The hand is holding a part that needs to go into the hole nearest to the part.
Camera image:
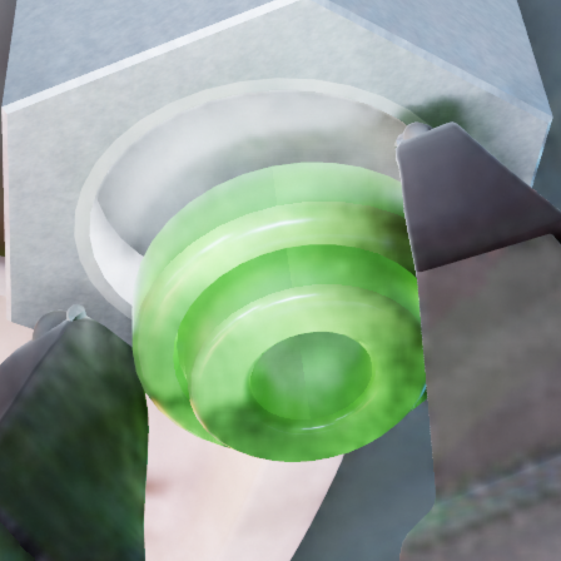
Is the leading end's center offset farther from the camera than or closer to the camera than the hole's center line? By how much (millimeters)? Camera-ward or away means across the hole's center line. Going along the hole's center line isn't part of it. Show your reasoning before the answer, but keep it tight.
Leading end at [297, 286], hole at [273, 225]
Gap along the axis ≈ 5.1 mm
Pushed straight in, it lands at [294, 248]
Its miss has a component of 25.1 px farther from the camera
Scale that way ≈ 6.25 px/mm
Offset = 25.1 / 6.25 = 4.0 mm
Final answer: Farther, 4.0 mm

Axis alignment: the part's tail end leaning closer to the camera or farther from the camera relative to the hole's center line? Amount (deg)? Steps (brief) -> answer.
If it were straight, the part would be seen about 51° from end-on
It's seen about 45° from end-on
Its tail end leans 51 - 45 = 6° closer to the camera, so its leading end points farther from the camera
Final answer: Closer, 6°

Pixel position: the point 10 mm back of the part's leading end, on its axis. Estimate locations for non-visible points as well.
[308, 358]

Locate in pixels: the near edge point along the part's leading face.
[286, 157]

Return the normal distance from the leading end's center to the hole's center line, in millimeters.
4.5 mm
